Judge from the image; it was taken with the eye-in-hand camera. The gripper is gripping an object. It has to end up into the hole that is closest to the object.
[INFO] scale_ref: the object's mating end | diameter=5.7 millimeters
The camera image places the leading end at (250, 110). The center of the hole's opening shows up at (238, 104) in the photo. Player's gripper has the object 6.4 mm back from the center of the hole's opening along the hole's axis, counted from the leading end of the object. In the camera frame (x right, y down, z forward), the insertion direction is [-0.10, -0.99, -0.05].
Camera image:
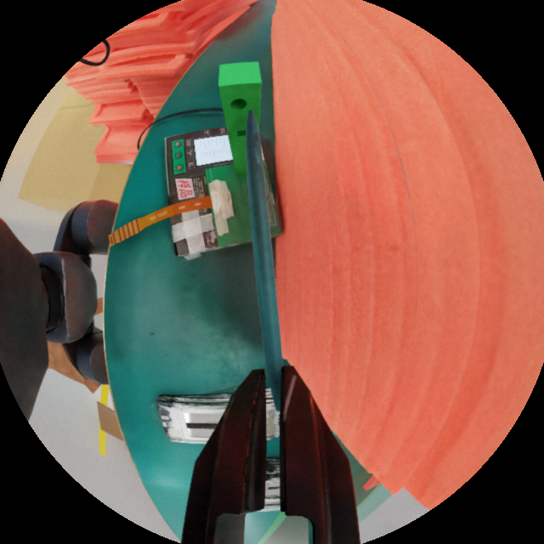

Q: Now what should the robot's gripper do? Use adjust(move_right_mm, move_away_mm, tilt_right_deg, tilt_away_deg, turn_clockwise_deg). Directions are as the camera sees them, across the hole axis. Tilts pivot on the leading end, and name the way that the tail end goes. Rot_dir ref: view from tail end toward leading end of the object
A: adjust(-5.5, 0.8, 1, 5, 0)
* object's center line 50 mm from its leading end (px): (257, 197)
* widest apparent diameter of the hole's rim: 17 px
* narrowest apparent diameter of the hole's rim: 10 px
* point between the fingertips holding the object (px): (275, 371)
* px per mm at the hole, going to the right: 2.0
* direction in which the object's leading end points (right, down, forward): [-0.10, -0.99, 0.03]
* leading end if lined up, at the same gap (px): (239, 112)
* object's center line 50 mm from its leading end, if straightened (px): (258, 201)
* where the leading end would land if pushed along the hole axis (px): (249, 102)
